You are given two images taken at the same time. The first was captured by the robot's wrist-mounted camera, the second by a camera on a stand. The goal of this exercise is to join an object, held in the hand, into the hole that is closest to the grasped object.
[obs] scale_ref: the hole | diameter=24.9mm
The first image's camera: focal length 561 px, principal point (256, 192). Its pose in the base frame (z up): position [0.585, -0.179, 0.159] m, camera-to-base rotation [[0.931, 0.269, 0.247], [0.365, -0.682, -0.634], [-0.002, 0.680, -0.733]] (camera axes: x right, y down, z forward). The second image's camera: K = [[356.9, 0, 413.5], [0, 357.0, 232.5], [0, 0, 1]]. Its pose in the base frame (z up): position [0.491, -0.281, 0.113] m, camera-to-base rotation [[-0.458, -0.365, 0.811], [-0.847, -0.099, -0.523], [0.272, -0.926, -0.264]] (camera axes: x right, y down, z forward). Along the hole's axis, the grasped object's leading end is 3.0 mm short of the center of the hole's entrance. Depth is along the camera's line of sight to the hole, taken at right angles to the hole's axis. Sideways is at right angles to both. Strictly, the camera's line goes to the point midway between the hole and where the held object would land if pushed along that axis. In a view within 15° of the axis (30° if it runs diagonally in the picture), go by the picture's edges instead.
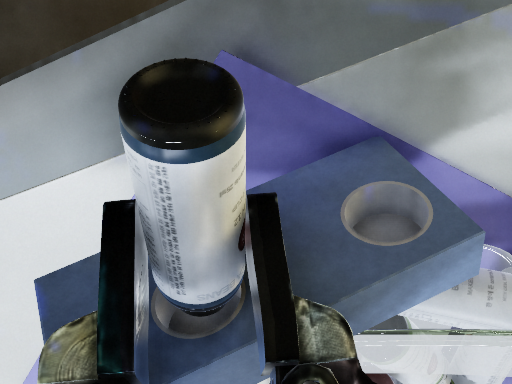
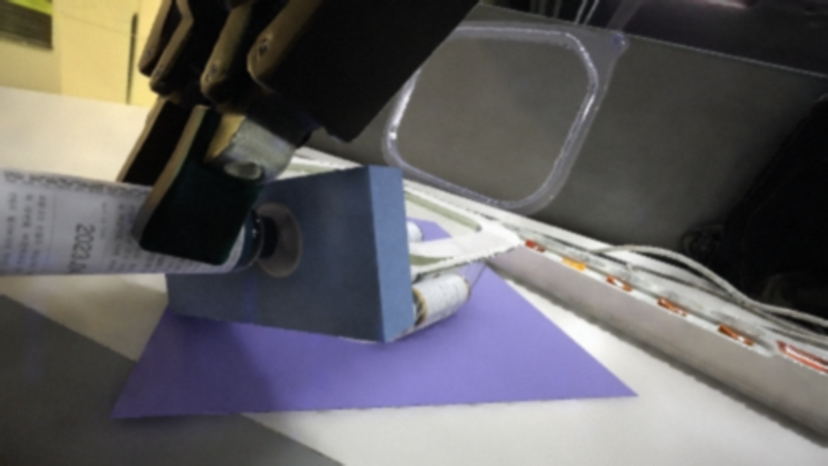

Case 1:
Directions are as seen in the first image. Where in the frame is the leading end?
(201, 290)
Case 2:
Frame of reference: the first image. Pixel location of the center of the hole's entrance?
(198, 296)
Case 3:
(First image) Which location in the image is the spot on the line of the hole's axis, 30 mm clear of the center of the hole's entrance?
(169, 223)
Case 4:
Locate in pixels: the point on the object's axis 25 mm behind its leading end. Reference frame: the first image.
(196, 237)
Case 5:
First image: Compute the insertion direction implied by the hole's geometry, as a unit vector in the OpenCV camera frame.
[0.17, 0.72, 0.67]
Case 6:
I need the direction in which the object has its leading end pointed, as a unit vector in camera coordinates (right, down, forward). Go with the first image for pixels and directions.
[-0.02, 0.65, 0.76]
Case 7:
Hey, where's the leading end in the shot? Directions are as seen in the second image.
(265, 237)
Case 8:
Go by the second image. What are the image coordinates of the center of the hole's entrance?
(275, 240)
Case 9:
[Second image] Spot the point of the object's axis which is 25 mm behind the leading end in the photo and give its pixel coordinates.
(187, 232)
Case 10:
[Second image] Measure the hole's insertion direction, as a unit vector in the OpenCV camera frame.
[0.49, -0.10, 0.87]
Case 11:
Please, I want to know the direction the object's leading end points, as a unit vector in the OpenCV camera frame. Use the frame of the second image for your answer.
[0.60, 0.07, 0.80]
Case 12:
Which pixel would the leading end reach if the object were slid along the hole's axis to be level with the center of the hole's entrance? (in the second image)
(272, 236)
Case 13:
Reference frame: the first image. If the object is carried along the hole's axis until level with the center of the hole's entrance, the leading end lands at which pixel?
(204, 297)
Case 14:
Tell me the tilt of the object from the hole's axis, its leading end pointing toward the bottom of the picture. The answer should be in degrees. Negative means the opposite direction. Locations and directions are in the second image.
10
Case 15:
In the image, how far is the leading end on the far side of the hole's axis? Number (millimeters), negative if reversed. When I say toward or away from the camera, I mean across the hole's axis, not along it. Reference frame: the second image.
1.4
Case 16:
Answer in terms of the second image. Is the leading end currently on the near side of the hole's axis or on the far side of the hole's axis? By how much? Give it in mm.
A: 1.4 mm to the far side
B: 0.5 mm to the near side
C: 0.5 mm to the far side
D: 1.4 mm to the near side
A
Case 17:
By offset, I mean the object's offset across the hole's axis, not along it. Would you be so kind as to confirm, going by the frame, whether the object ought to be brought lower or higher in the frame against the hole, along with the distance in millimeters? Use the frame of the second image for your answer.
Lower, 1.3 mm
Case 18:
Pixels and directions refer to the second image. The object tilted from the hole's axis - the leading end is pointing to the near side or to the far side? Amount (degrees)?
Near side, 7°
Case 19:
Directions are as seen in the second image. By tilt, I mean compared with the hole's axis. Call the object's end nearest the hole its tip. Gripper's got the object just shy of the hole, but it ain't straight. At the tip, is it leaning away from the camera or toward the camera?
Toward
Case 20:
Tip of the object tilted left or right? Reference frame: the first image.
Left
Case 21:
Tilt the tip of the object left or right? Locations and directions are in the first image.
Right
